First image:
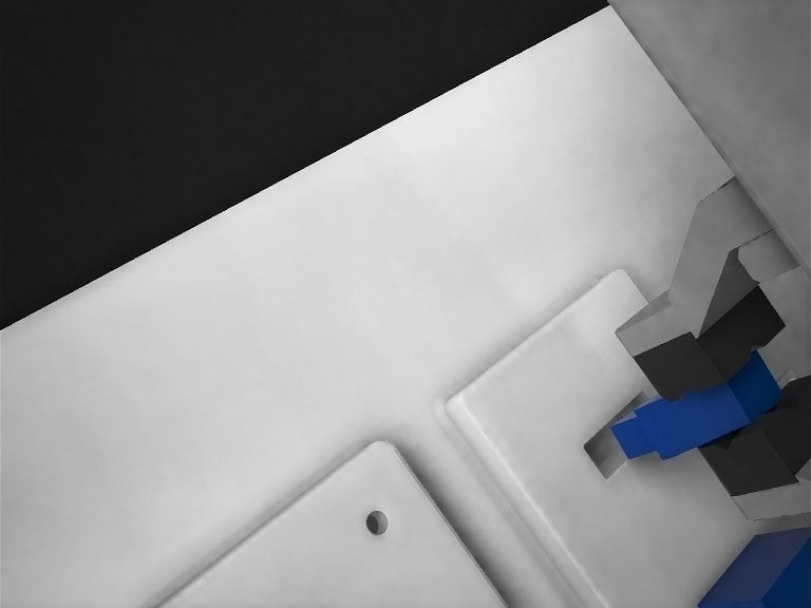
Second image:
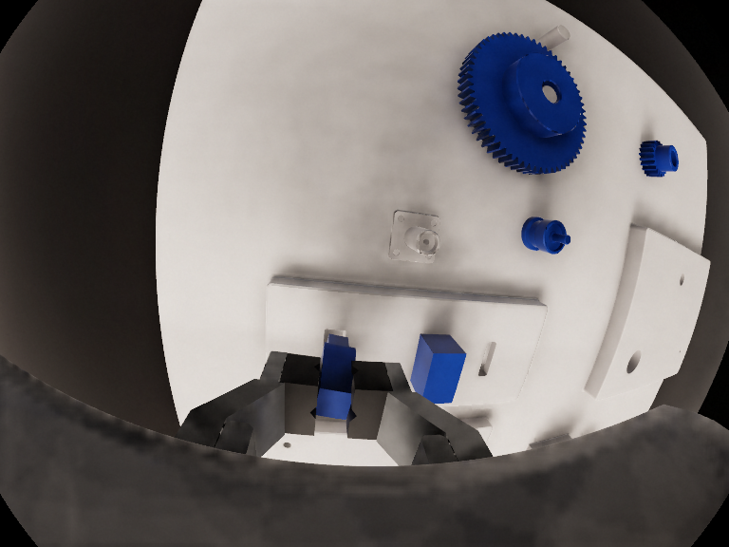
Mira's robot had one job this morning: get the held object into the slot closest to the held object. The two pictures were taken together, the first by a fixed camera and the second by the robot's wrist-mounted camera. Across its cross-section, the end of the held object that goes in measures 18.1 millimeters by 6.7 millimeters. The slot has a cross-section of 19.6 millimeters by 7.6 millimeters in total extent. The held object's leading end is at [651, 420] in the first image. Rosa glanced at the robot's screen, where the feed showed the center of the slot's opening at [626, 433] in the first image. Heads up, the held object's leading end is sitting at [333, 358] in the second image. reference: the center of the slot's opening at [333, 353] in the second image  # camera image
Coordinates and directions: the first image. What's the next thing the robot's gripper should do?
Roll the held object 7 degrees counterclockwise, as seen from its tail end. Shift the held object 0.7 mm toward the bottom of the picture and 1.4 mm to the near side. Then slide it straight in.

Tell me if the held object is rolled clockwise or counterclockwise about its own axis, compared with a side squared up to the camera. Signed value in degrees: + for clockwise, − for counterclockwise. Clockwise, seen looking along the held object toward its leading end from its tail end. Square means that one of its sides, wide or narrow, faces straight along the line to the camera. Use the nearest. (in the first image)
-11

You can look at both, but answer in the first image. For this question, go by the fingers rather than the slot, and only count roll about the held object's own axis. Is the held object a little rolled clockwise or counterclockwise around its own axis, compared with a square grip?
Clockwise
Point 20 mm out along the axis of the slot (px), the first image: [698, 409]
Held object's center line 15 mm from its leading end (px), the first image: [707, 401]
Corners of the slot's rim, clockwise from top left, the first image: [582, 446], [643, 389], [666, 421], [607, 480]
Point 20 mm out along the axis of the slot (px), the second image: [333, 384]
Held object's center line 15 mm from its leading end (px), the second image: [333, 382]
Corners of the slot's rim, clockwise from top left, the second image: [324, 328], [345, 330], [340, 376], [321, 375]
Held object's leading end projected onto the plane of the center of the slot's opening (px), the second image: [332, 350]
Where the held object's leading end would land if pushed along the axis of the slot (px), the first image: [630, 428]

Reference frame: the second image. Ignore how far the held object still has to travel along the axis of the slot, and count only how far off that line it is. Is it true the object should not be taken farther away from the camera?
No

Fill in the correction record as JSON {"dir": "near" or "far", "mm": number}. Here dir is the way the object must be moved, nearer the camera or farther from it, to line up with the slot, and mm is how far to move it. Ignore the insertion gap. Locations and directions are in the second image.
{"dir": "far", "mm": 1.6}
